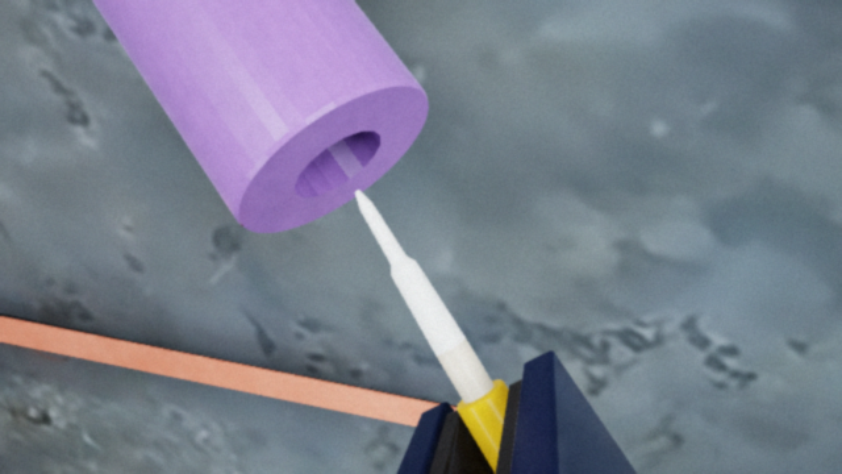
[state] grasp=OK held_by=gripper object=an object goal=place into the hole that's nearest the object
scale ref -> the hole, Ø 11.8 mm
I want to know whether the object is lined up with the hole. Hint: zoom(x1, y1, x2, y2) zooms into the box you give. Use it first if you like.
zoom(260, 80, 590, 410)
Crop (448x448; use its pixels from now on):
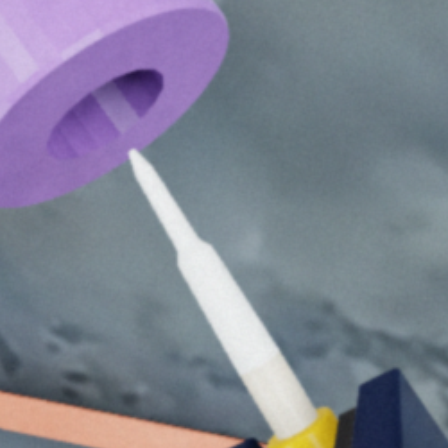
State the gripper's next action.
Tilt the object's back end 5° right and 11° towards the camera, pivoting on its leading end. Shift the object 3.1 mm away from the camera. Then guide it straight in.
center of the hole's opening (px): (106, 115)
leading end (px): (131, 150)
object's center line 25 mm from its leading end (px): (291, 415)
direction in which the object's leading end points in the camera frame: [-0.52, -0.86, 0.03]
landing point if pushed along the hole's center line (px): (98, 104)
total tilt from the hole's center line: 11°
